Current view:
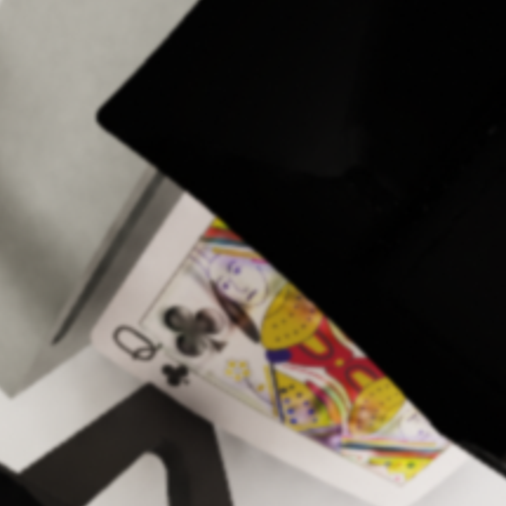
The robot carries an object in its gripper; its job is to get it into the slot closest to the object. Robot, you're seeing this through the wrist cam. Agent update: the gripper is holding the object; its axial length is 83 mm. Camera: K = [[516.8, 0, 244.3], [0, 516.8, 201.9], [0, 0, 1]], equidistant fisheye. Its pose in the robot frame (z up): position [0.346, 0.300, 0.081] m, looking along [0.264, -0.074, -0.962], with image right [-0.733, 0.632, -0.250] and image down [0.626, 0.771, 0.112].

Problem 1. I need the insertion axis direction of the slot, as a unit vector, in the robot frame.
[0.23, -0.97, 0.00]
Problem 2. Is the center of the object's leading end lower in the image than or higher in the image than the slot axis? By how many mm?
0.2 mm lower
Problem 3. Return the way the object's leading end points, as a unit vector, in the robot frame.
[0.22, -0.95, 0.24]
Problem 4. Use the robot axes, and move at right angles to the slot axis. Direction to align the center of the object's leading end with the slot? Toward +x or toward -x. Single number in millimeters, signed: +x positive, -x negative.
-2.3
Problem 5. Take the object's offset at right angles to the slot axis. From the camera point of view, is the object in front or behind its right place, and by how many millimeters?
Behind, 5.4 mm
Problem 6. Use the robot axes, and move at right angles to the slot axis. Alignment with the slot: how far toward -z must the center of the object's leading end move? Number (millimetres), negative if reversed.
-4.8
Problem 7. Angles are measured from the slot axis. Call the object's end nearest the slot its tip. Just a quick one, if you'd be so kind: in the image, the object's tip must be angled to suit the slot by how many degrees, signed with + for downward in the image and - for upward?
-5°
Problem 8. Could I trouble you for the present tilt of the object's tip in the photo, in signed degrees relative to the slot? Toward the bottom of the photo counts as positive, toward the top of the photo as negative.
+5°
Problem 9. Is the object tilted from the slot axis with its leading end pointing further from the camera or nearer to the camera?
nearer
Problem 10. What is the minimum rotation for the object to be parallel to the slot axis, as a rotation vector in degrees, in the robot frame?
[13, 3, 1]
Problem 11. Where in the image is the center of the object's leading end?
(153, 238)
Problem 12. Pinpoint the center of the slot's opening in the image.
(132, 220)
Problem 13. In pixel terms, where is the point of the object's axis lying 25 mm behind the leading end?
(268, 316)
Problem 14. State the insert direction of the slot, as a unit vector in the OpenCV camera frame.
[-0.79, -0.60, 0.13]
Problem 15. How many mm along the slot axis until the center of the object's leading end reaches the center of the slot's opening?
3.5 mm
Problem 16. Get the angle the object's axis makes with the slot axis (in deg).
14
